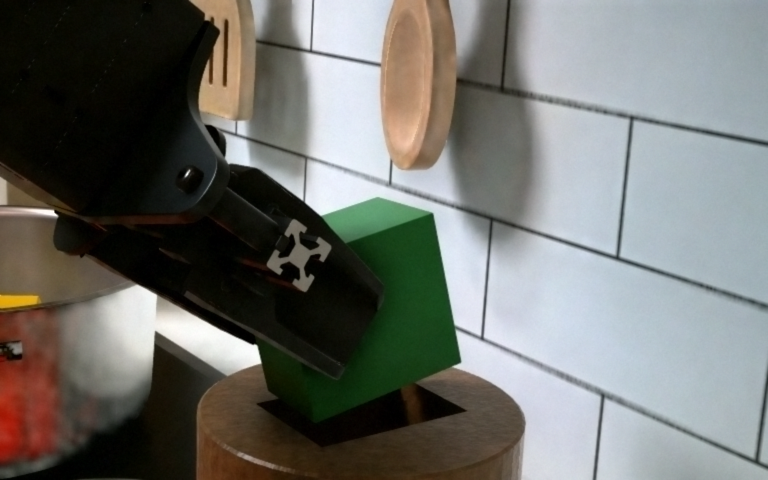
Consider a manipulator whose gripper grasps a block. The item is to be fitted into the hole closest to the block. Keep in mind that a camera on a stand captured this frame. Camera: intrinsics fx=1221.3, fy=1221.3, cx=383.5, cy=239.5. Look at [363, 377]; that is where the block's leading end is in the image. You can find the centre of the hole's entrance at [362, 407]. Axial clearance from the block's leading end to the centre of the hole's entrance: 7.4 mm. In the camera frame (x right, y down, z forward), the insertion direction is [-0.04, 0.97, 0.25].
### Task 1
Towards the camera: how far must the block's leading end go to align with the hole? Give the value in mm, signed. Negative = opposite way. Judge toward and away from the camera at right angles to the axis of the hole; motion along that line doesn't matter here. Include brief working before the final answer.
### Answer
Bottom at [363, 377], hole at [362, 407]
Gap along the axis ≈ 7.4 mm
Pushed straight in, it lands at [362, 406]
Its miss has a component of 0.6 px away from the camera
Scale that way ≈ 1.63 px/mm
Offset = 0.6 / 1.63 = 0.4 mm
=> 0.4

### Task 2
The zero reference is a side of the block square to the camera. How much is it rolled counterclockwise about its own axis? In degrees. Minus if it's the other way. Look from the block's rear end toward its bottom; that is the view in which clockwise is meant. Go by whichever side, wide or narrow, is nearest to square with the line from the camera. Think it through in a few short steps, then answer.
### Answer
Across its bottom, its midline runs from [290, 406] to [433, 349]
Square to the camera, that would run from [283, 395] to [444, 359]
So it's rolled about 23° counterclockwise
=> 23

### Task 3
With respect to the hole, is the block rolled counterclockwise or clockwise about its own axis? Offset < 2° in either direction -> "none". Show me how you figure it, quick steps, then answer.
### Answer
Across its bottom, its midline runs from [290, 406] to [433, 349]
Matched to the hole, that would run from [295, 409] to [428, 347]
So it's rolled about 7° clockwise
=> clockwise

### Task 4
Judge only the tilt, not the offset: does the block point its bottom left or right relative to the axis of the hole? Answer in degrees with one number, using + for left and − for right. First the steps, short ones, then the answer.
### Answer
Bottom at [363, 377]
10 mm back along its center line: [355, 337]
If it were straight, that would be at [365, 336]
The difference has a component of 10.1 px left
At about 4.34 px/mm, that's 10.1 / 4.34 = 2.3 mm
Its rear end leans asin(2.3 / 10) = 13° that way, so its bottom points right
=> -13

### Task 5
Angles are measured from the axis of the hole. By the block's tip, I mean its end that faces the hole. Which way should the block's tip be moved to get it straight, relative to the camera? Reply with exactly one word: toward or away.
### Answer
toward

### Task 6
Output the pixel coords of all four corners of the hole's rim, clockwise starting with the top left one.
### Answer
[255, 403], [396, 373], [468, 411], [321, 447]

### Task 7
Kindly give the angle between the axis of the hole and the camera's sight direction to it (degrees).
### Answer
68°

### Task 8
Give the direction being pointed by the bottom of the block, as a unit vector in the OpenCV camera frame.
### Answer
[0.19, 0.94, 0.29]

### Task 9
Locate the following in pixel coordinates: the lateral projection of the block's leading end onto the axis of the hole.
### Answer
[363, 377]
